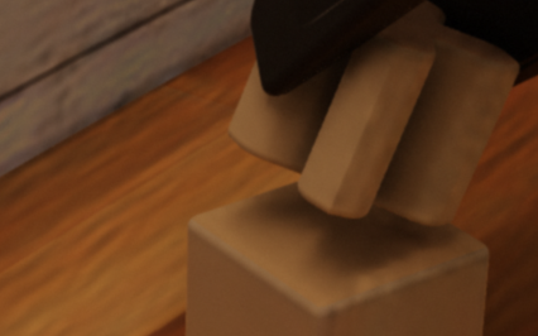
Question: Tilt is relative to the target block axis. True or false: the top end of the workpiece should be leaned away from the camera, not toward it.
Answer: False
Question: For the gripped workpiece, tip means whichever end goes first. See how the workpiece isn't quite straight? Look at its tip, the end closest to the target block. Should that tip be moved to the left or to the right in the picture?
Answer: Right
